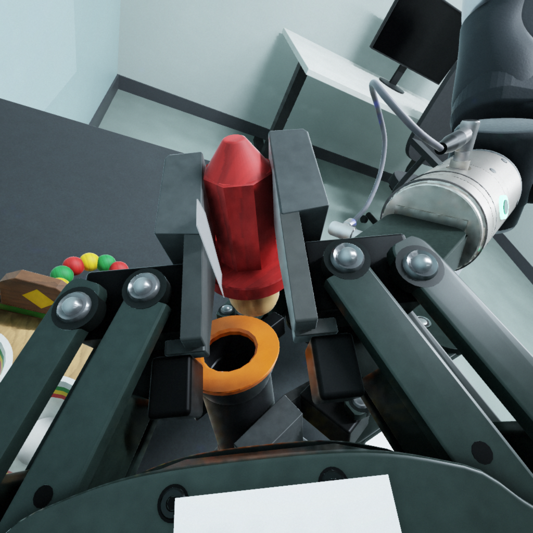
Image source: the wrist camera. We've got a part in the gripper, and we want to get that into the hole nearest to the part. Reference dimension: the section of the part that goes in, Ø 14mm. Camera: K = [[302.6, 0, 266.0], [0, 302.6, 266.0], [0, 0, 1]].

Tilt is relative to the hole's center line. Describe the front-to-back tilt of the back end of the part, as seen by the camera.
Leaning toward the camera

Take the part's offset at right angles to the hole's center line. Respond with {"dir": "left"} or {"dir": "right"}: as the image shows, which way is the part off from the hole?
{"dir": "right"}

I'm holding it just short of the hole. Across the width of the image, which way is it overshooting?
To the right.

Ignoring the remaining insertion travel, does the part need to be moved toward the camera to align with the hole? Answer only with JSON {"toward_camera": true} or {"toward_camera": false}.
{"toward_camera": true}

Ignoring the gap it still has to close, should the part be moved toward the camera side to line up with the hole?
Yes

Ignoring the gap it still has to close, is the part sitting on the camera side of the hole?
No
